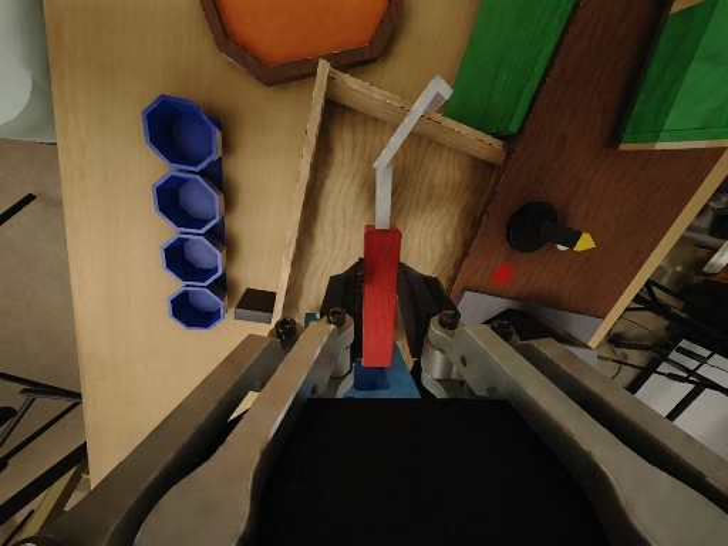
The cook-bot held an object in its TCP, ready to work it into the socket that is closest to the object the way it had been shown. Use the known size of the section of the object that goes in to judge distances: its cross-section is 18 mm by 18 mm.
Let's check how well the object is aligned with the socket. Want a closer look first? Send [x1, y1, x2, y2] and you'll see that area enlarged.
[290, 260, 480, 450]
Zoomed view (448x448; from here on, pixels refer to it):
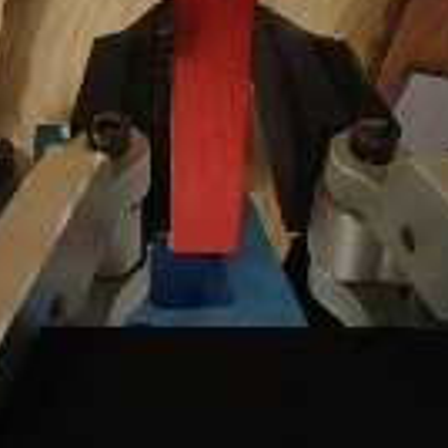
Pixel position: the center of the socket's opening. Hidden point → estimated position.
[187, 274]
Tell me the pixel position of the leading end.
[203, 232]
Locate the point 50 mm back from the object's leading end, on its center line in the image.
[210, 60]
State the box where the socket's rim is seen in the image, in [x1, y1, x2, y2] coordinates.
[141, 243, 237, 310]
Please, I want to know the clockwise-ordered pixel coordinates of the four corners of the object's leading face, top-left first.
[168, 209], [232, 209], [241, 256], [170, 257]
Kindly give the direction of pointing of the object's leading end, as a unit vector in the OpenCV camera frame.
[-0.01, 0.93, 0.37]
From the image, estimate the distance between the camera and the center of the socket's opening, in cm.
15.9 cm
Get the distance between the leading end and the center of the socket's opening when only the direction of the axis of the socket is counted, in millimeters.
6.6 mm
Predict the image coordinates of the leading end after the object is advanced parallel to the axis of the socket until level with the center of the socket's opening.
[199, 251]
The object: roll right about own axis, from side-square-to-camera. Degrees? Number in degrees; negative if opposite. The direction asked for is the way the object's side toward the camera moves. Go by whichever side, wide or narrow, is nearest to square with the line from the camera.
6
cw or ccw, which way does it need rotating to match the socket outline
ccw
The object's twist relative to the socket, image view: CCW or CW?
CW
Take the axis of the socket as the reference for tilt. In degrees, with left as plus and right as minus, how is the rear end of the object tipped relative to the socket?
+6°
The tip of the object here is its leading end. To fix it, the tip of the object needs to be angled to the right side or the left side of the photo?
It needs to be angled to the left side.
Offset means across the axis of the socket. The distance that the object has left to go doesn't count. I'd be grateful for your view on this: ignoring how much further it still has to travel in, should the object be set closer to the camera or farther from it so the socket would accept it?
closer
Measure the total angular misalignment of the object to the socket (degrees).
6°
